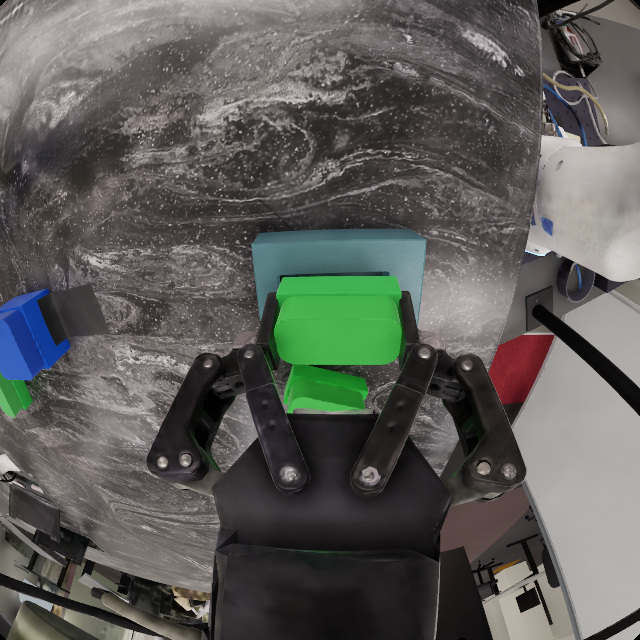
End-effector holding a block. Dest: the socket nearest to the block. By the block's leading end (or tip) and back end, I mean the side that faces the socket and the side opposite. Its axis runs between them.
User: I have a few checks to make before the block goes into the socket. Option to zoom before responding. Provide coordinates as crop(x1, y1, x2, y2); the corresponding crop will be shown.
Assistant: crop(250, 230, 440, 420)
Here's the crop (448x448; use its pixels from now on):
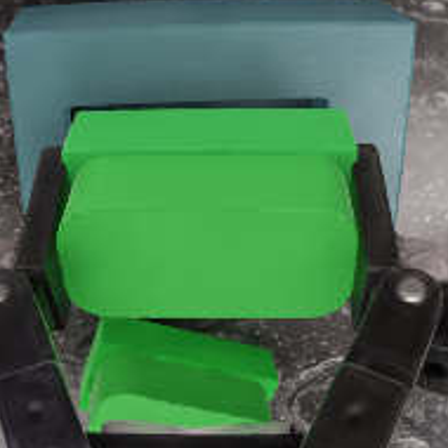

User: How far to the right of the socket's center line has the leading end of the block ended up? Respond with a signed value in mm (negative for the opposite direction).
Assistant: 3.2

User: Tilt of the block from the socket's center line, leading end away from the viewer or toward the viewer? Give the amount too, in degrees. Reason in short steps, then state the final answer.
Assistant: Leading end at (211, 166)
30 mm back along its center line: (208, 241)
If it were straight, that would be at (225, 224)
The difference has a component of 13.8 px away from the viewer
At about 4.23 px/mm, that's 13.8 / 4.23 = 3.3 mm
Its back end leans asin(3.3 / 30) = 6° that way, so its leading end points toward the viewer
Answer: Toward, 6°

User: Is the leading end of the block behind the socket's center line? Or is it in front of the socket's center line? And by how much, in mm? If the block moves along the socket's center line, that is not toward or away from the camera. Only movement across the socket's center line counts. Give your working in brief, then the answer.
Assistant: Leading end at (211, 166), socket at (198, 166)
Gap along the axis ≈ 10.9 mm
Pushed straight in, it lands at (207, 149)
Its miss has a component of 14.4 px toward the viewer
Scale that way ≈ 3.59 px/mm
Offset = 14.4 / 3.59 = 4.0 mm
Answer: In front, 4.0 mm

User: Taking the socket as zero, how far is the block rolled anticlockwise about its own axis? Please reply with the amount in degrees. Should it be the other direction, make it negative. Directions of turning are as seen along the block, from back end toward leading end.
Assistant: 1

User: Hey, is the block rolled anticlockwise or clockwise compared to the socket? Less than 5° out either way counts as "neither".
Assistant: neither

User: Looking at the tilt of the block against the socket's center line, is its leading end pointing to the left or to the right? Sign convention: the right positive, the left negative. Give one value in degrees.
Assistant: 8

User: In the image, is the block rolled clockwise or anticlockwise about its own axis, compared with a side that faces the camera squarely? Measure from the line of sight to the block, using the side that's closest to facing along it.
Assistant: Anticlockwise

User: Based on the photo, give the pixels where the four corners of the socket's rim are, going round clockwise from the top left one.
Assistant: (62, 107), (329, 97), (321, 220), (74, 231)

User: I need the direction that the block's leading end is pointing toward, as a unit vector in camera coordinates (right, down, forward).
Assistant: [0.08, -0.57, 0.82]

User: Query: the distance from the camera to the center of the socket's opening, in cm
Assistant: 18.7 cm
